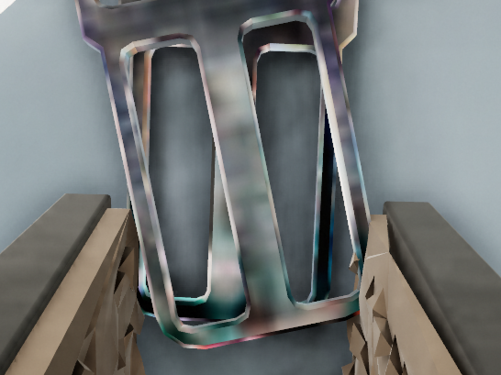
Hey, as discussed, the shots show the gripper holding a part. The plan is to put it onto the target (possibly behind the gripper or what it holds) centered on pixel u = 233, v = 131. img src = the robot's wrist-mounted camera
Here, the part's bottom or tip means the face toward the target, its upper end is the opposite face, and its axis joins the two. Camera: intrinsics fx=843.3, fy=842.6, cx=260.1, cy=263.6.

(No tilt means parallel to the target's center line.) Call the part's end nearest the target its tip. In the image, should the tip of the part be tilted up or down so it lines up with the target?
up

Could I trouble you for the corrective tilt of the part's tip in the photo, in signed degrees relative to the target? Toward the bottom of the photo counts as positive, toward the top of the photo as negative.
-4.8°

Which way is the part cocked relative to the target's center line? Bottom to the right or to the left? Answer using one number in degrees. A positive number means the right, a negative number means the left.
-0.9

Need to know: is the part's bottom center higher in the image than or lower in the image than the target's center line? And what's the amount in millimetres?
Higher, 0.3 mm

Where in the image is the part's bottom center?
[235, 126]

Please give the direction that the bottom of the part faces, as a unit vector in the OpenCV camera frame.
[-0.02, -0.03, 1.00]

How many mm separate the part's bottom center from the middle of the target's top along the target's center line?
Can't tell exactly from nearly end-on: about 3 to 14 mm. A look from the side would help.

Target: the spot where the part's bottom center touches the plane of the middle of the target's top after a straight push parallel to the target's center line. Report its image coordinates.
[237, 129]

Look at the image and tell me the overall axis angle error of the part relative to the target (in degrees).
4.9°
